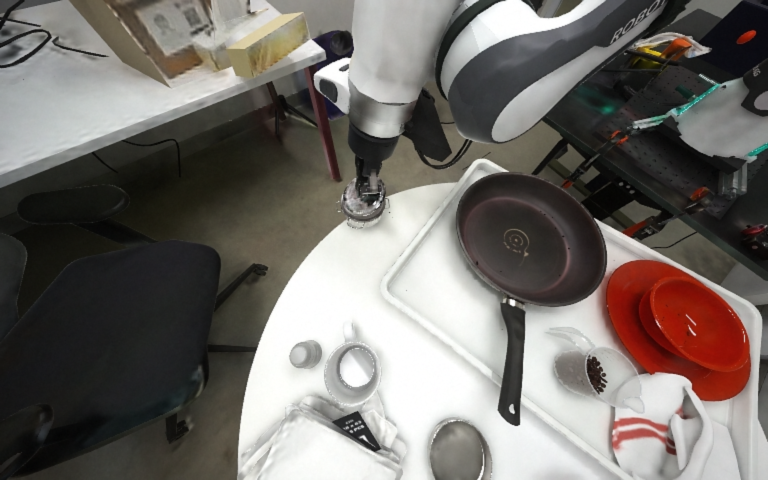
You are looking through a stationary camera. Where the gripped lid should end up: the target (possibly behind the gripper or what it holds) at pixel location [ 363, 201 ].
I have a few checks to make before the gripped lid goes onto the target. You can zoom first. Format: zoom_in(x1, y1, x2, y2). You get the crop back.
zoom_in(320, 150, 420, 250)
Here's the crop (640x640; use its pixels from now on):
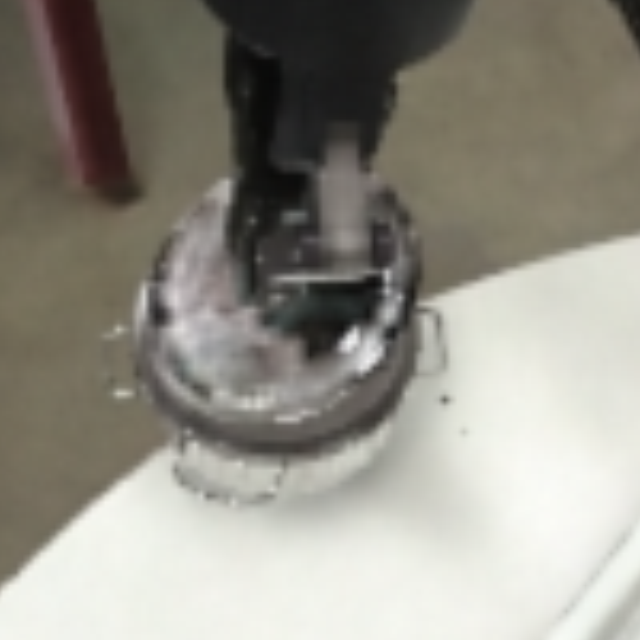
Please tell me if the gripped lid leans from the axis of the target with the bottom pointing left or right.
right
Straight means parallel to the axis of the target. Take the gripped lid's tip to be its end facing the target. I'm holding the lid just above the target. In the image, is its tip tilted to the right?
Yes
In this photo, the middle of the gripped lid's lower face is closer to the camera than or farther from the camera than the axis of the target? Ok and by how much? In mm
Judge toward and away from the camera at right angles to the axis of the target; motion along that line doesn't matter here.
Hard to tell from this view: probably between 12.0 mm closer and 1.0 mm closer. I'd look again from closer, or from another side.
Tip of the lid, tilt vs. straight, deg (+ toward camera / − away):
-4°
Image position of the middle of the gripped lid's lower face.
(279, 287)
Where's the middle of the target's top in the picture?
(276, 327)
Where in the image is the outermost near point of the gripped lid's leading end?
(291, 420)
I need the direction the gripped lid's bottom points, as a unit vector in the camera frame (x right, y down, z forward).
[0.30, 0.30, 0.90]
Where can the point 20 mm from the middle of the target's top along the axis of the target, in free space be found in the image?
(274, 293)
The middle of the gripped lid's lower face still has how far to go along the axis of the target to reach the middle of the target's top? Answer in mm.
Unclear from this far: probably 10 to 64 mm. A closer look would help.
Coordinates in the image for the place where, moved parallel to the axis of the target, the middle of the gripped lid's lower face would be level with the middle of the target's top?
(282, 336)
